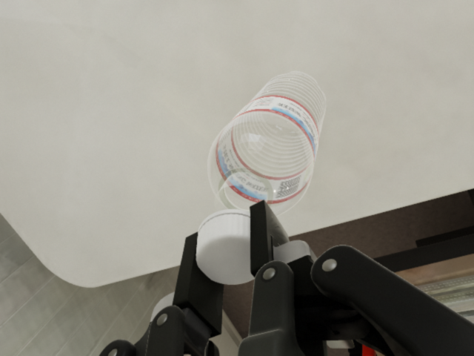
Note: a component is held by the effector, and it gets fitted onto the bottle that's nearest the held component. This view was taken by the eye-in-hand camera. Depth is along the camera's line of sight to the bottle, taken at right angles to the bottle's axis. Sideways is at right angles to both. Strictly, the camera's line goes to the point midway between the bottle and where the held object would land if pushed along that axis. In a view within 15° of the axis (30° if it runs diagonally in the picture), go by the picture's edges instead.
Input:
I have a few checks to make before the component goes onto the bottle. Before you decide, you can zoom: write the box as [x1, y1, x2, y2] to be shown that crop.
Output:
[150, 120, 320, 290]
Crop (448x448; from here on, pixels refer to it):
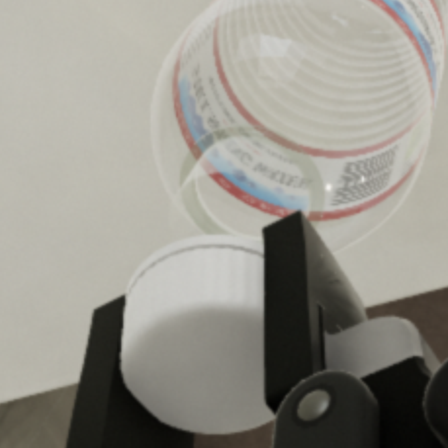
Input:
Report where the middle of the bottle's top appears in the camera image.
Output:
x=249, y=194
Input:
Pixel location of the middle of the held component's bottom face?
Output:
x=215, y=304
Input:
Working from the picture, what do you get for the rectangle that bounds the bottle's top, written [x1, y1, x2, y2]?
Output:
[179, 126, 323, 257]
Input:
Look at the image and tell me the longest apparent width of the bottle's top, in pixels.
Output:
149 px
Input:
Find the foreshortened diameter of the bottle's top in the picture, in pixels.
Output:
124 px
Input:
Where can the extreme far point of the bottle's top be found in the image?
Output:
x=222, y=247
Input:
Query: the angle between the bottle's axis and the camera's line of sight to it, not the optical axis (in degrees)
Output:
33.8°
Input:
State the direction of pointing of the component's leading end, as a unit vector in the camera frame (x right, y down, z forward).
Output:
[-0.02, -0.55, 0.83]
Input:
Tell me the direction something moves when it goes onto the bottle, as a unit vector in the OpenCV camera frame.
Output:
[0.28, -0.45, 0.85]
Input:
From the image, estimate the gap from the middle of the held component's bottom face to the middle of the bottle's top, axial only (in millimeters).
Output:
40 mm
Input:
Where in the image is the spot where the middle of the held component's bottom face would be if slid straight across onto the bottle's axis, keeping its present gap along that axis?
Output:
x=185, y=314
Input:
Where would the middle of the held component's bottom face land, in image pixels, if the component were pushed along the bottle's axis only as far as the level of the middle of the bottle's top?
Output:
x=274, y=184
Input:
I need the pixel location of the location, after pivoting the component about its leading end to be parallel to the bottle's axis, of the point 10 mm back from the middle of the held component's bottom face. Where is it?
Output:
x=195, y=343
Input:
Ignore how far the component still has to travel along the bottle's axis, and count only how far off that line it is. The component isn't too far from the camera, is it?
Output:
No, it isn't.
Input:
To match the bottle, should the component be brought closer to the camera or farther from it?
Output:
Farther
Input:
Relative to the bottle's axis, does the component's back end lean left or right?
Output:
Right
